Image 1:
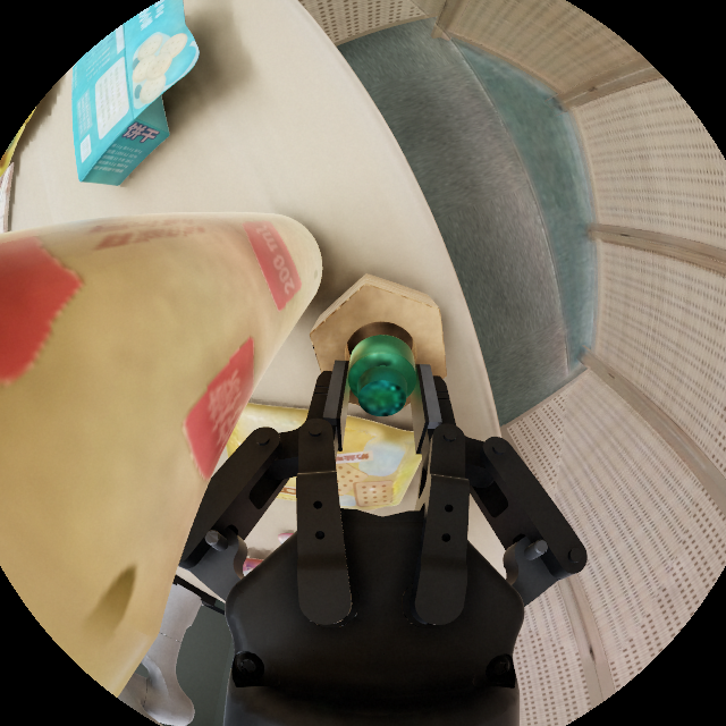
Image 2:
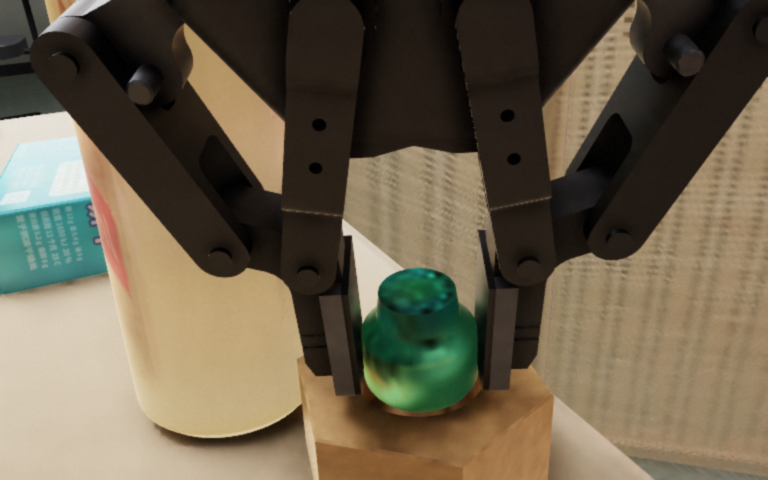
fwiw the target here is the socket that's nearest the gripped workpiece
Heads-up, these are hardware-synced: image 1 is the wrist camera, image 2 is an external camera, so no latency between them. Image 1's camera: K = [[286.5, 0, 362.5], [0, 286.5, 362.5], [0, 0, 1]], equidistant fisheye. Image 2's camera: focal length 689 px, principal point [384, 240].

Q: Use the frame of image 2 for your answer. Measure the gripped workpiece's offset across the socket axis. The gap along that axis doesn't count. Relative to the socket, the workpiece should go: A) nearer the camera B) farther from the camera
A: B
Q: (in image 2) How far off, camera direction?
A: 1.8 mm too close to the camera.
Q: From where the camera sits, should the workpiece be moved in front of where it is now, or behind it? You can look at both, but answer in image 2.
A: behind
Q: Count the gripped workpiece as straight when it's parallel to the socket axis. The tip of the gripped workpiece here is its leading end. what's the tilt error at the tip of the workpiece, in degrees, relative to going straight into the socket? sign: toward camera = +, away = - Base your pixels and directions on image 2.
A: -8°
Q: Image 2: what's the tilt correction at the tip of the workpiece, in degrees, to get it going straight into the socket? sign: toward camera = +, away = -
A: +8°
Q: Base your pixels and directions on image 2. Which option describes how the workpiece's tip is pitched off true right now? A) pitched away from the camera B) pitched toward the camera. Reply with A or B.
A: A
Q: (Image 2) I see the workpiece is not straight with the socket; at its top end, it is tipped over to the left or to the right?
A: It is tipped to the left.
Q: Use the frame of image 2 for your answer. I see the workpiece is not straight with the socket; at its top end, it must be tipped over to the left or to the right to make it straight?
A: It must be tipped to the right.
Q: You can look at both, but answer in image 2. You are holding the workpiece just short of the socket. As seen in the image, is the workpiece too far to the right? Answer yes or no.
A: Yes
